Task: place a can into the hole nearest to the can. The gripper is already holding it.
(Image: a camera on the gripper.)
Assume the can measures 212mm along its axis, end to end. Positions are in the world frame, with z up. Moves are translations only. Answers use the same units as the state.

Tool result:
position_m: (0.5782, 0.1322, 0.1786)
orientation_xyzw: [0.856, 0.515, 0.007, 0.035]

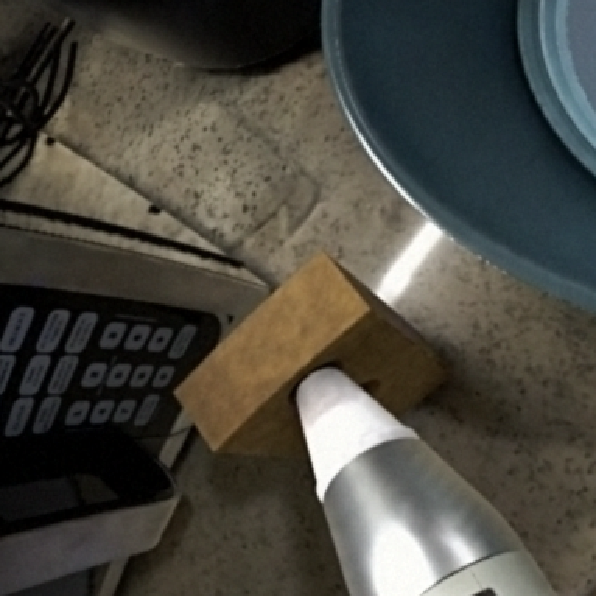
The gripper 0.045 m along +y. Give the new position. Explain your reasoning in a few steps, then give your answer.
Now at (0.5782, 0.1322, 0.1786)
Move by (0.0000, 0.0450, 0.0000)
x: 0.5782 + 0.0000 = 0.5782
y: 0.1322 + 0.0450 = 0.1772
z: 0.1786 + 0.0000 = 0.1786
Final answer: (0.5782, 0.1772, 0.1786)
